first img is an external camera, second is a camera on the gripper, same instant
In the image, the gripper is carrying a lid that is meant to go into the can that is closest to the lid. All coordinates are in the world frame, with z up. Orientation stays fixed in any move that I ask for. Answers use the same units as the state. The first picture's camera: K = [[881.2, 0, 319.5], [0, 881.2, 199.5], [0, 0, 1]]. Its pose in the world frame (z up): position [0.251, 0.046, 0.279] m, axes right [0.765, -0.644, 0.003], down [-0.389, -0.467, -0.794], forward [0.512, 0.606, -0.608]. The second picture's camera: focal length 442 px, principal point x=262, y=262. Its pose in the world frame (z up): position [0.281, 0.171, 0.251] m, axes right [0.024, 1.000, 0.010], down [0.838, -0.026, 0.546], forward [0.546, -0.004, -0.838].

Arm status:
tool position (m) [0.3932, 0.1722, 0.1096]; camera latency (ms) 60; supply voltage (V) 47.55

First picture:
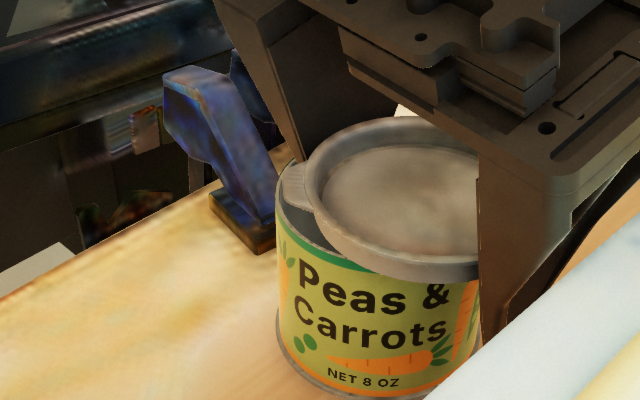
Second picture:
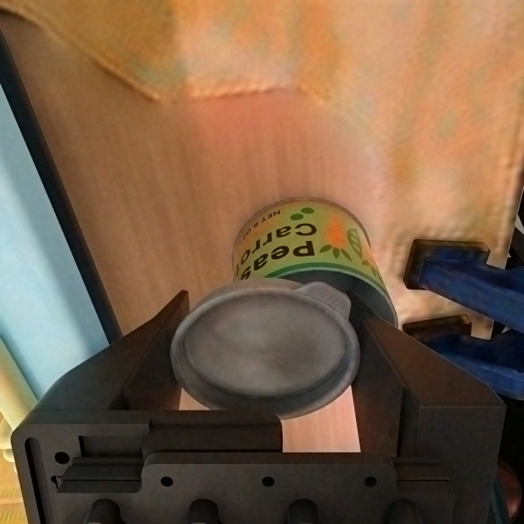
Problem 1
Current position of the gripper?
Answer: [0.3932, 0.1722, 0.1096]
